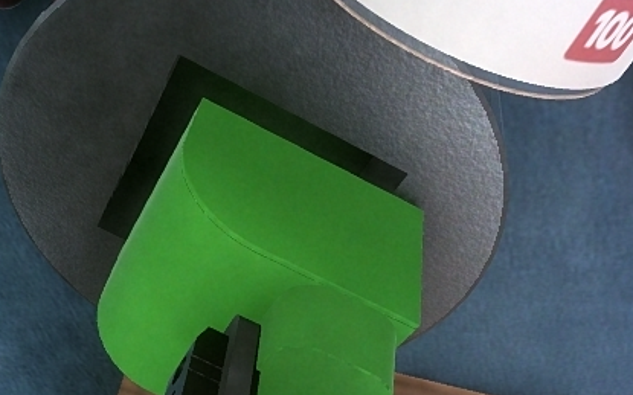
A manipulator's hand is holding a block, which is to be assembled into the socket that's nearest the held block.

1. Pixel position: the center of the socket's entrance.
[241, 201]
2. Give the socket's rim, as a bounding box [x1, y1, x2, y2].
[96, 53, 408, 318]
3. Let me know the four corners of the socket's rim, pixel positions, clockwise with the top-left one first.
[177, 53], [408, 173], [291, 318], [96, 226]
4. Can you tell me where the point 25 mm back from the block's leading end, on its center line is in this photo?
[244, 301]
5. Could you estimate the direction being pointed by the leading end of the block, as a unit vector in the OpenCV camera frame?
[0.17, -0.65, 0.74]
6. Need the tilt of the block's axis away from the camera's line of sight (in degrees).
42.8°
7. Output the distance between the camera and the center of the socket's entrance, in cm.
20.9 cm
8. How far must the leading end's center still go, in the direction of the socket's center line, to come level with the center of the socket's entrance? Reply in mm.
2.7 mm
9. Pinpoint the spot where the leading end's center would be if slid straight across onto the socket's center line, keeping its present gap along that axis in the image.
[239, 208]
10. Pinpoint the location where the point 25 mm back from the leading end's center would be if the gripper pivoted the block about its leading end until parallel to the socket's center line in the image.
[244, 299]
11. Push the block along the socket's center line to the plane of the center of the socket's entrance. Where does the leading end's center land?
[263, 226]
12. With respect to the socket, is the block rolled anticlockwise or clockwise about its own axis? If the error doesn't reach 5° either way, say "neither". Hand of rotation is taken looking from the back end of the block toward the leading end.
neither
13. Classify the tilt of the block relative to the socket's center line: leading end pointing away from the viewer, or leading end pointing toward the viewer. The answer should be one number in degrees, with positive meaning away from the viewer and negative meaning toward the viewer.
-1.4
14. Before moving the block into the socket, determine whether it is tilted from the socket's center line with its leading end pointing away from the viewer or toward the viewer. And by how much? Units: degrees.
toward, 1.4°
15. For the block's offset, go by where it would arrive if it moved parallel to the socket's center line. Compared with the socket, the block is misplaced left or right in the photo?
Right
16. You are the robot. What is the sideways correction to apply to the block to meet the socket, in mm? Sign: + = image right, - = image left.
-7.4 mm
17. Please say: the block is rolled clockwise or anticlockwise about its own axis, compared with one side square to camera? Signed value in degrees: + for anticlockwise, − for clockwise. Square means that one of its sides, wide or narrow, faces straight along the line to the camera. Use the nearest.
-15.6
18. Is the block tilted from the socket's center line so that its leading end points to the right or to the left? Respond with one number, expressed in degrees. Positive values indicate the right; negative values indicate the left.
-0.3
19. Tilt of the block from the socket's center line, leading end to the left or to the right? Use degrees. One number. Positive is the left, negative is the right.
0.3
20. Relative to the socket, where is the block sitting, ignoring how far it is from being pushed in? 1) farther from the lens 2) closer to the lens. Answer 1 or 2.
1
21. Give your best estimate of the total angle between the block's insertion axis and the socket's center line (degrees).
1.4°
